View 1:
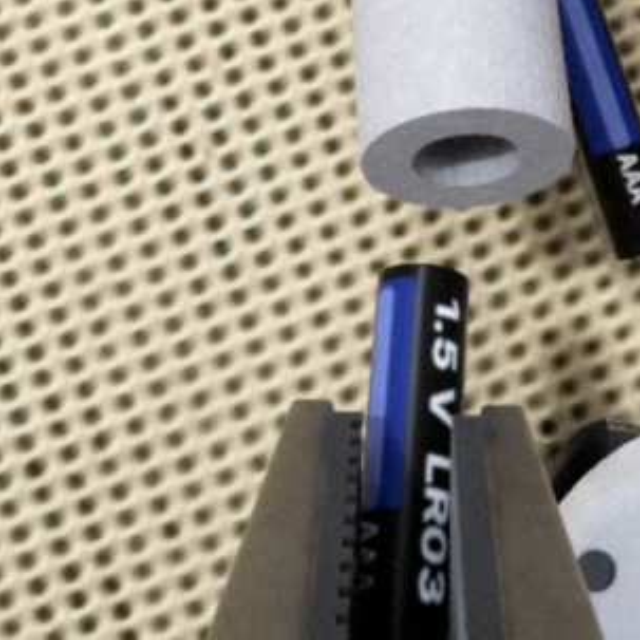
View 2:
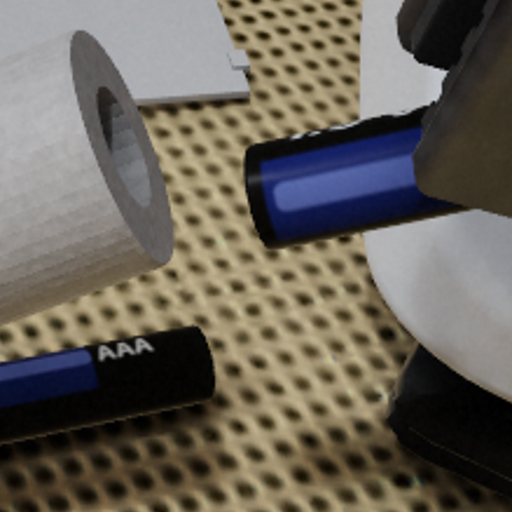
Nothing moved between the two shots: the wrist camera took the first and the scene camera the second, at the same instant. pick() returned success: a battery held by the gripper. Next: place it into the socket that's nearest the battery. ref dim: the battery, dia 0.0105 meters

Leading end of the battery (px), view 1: (424, 275)

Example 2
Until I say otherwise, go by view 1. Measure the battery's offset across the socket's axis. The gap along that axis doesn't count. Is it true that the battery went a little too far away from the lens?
Yes

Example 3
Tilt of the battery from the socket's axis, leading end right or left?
Right
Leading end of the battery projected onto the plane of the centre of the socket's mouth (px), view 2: (158, 235)
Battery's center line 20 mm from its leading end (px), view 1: (412, 451)
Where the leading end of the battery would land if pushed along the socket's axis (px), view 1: (418, 193)
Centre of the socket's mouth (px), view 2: (124, 146)
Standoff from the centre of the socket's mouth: 10 mm
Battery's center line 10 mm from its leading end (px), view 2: (354, 178)
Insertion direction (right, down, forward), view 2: [-0.91, 0.32, 0.25]
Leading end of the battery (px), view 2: (255, 199)
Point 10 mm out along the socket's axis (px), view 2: (217, 110)

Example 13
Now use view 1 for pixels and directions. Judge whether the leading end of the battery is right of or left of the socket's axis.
Left

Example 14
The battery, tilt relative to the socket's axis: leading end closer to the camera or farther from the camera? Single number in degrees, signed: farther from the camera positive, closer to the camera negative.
-4

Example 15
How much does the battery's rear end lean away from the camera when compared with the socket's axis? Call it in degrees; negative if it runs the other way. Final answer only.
4
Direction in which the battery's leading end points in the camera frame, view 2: [-0.94, 0.18, 0.28]
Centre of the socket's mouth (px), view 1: (467, 160)
